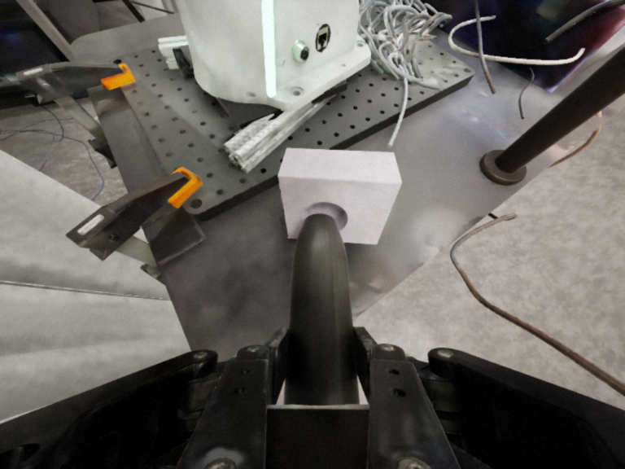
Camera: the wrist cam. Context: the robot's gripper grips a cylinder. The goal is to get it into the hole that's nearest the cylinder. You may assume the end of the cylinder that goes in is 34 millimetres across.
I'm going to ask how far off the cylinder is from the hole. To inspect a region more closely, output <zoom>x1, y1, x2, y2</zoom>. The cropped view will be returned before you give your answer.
<zoom>190, 120, 470, 400</zoom>
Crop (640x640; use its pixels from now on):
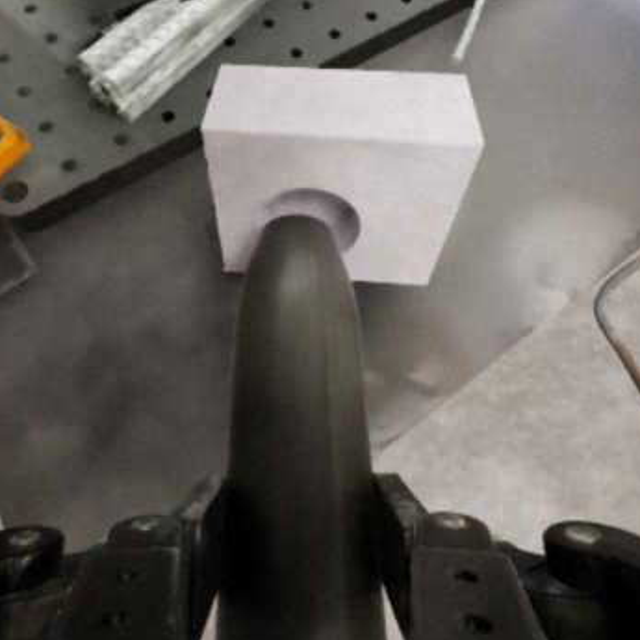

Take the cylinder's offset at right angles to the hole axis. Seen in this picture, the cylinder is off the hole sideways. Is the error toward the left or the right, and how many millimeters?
Toward the left, 4.0 mm

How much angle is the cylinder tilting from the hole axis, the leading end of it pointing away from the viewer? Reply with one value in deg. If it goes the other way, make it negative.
-8

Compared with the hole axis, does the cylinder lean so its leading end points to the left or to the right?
Left

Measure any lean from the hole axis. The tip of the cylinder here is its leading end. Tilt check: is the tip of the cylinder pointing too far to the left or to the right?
left
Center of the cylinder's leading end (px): (295, 232)
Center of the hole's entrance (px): (307, 227)
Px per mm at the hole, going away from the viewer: 1.9
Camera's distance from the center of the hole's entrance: 16.4 cm
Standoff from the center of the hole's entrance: 2.4 mm
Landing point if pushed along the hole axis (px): (296, 227)
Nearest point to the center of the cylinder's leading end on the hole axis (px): (307, 233)
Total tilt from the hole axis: 10°
